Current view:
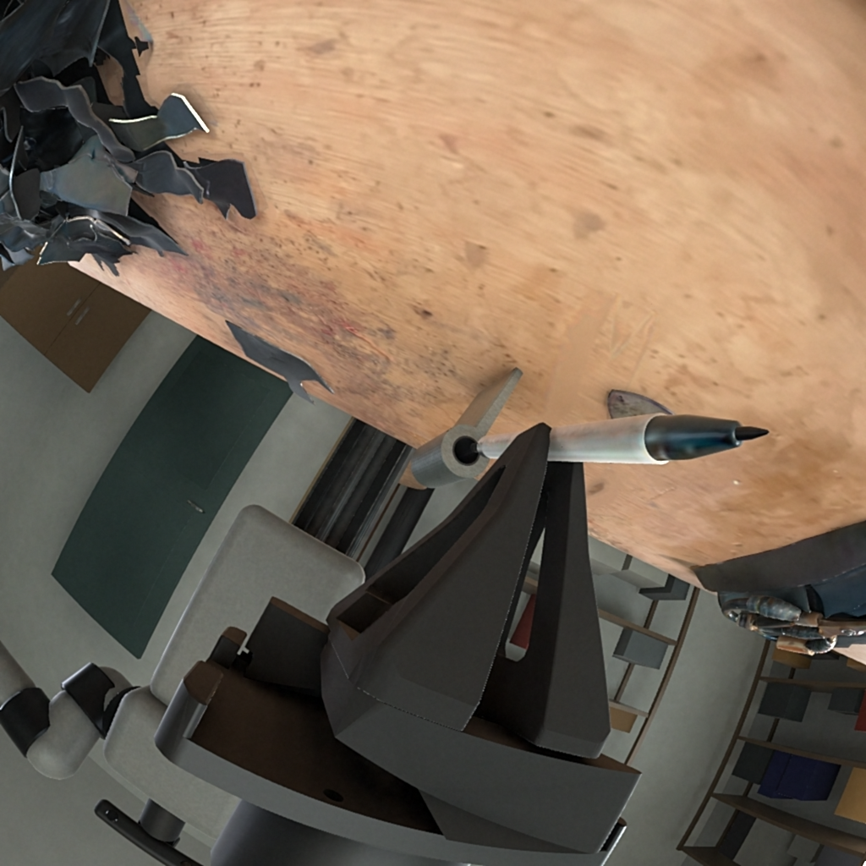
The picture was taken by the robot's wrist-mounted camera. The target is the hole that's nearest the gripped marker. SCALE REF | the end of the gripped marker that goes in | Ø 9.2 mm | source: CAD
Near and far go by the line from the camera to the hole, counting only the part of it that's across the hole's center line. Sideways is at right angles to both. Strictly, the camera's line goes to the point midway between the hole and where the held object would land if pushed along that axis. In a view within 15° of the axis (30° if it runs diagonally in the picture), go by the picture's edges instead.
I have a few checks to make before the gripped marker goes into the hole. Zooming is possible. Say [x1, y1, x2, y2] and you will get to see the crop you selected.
[440, 380, 540, 480]
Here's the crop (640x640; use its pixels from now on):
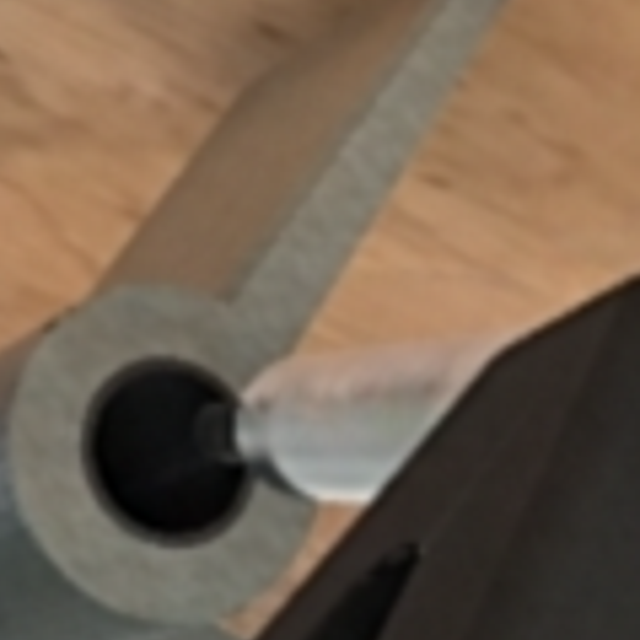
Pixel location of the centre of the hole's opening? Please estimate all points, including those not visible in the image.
[170, 452]
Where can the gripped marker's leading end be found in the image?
[217, 431]
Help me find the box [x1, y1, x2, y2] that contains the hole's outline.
[91, 368, 247, 536]
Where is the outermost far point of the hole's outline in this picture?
[239, 421]
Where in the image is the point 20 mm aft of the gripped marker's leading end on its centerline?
[304, 427]
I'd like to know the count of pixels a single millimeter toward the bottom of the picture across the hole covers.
14.0
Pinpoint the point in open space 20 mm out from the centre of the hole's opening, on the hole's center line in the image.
[296, 397]
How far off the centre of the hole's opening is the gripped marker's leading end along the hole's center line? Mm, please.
2.3 mm
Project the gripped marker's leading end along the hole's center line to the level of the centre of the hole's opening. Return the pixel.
[204, 437]
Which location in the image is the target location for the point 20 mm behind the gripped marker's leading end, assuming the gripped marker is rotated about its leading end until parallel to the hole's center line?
[348, 374]
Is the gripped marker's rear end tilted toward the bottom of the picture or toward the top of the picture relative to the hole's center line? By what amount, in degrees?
6° down
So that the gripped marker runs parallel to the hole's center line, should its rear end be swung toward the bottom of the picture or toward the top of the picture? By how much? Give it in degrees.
6° up
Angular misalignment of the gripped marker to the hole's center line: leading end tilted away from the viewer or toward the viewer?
Away
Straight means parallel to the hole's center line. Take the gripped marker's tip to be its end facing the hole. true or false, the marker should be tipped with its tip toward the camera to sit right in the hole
true
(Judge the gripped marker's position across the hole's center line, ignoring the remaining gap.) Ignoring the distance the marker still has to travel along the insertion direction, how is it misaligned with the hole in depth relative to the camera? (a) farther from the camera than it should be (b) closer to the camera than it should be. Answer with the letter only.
a
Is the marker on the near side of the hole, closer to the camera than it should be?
No
